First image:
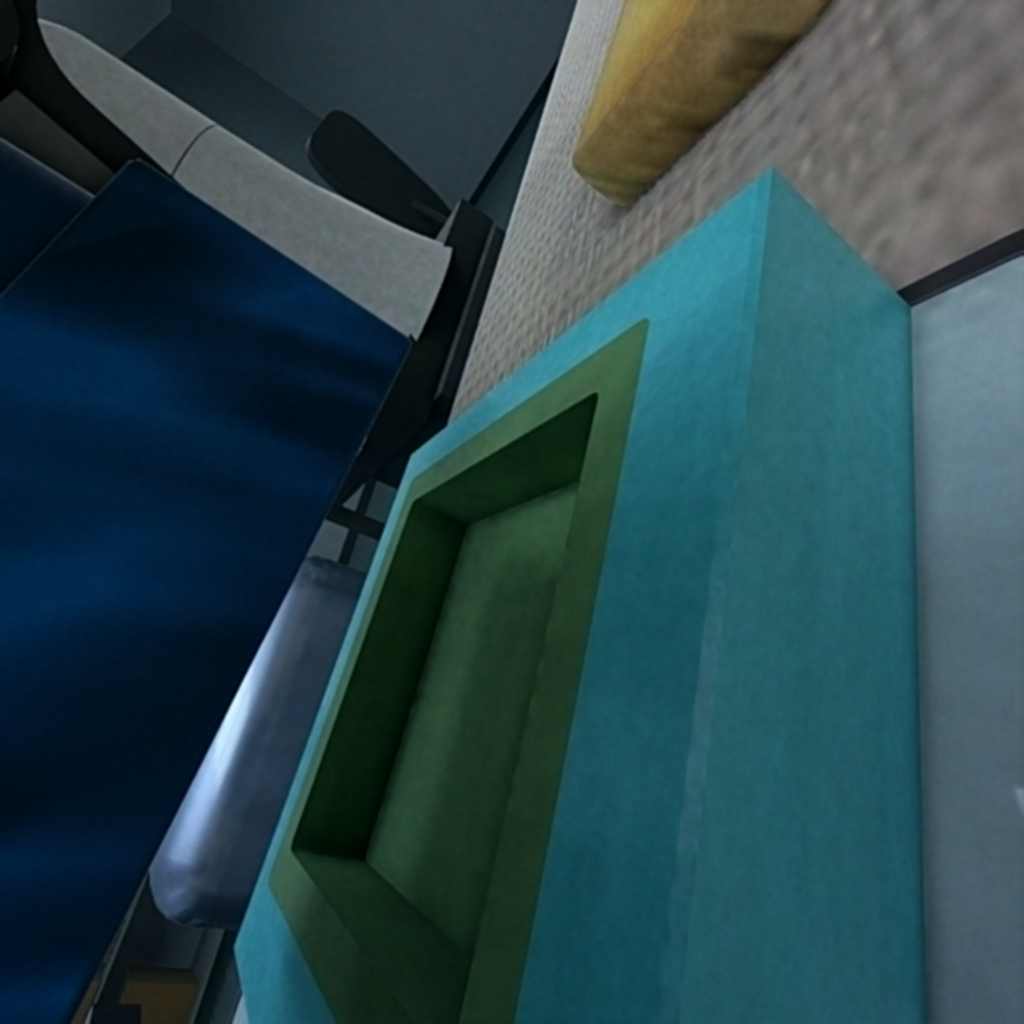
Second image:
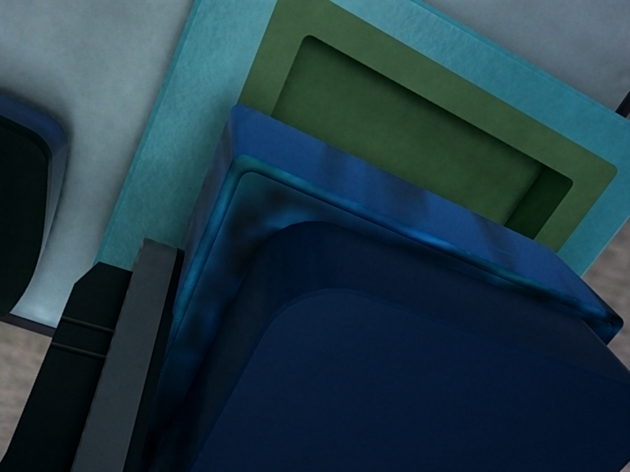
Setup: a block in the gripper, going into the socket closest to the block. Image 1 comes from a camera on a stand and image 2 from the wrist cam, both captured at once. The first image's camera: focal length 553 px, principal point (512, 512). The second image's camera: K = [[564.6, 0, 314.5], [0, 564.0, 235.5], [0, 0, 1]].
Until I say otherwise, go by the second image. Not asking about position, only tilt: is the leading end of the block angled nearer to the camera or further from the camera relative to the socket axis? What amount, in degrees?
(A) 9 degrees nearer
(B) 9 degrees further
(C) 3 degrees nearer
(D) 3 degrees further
C
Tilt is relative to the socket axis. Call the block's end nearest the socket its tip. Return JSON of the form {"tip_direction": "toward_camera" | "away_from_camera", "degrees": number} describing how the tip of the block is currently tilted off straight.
{"tip_direction": "toward_camera", "degrees": 3}
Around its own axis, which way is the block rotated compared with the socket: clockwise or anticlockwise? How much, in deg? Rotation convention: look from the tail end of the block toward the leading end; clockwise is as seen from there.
1 degree anticlockwise
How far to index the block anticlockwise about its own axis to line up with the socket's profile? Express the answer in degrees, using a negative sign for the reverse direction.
-1
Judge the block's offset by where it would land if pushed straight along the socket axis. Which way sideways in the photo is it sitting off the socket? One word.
left
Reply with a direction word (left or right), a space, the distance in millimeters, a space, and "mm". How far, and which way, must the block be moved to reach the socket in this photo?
right 14 mm
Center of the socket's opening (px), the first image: (417, 660)
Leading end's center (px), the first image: (203, 684)
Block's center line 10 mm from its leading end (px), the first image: (108, 653)
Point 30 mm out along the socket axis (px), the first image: (216, 597)
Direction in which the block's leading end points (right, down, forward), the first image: [0.80, 0.46, 0.38]
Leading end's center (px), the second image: (329, 319)
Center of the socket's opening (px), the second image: (375, 238)
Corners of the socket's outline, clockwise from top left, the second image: (307, 34), (579, 177), (425, 387), (182, 298)
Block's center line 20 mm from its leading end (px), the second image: (349, 391)
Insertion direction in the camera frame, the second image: [-0.07, -0.44, 0.90]
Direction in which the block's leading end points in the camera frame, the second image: [-0.14, -0.47, 0.87]
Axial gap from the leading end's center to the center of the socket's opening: 28 mm
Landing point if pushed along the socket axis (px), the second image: (319, 254)
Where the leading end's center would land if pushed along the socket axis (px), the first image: (419, 738)
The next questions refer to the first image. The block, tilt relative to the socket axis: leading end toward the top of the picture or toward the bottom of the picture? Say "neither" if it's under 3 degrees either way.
Down
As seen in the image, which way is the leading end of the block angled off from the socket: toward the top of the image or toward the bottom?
bottom
